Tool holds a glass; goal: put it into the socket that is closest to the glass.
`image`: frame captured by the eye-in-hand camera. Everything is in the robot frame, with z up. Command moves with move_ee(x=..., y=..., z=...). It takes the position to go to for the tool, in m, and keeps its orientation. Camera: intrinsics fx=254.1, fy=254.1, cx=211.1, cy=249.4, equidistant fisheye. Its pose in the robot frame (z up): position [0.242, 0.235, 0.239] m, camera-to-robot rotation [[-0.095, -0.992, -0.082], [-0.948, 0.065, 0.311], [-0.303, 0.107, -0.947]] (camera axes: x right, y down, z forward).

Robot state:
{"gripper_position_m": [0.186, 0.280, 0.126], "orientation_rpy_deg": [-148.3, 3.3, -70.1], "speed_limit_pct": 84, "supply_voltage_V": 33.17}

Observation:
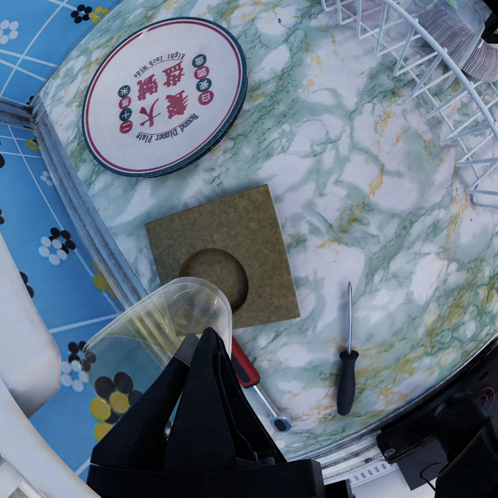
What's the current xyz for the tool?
[0.186, 0.280, 0.126]
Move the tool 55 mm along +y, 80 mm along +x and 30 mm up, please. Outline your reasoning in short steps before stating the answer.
Now at [0.186, 0.280, 0.126]
Move by [0.080, 0.055, 0.030]
x: 0.186 + 0.080 = 0.266
y: 0.280 + 0.055 = 0.335
z: 0.126 + 0.030 = 0.156
So: move_ee(x=0.266, y=0.335, z=0.156)
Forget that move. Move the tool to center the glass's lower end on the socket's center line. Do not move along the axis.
move_ee(x=0.200, y=0.274, z=0.126)
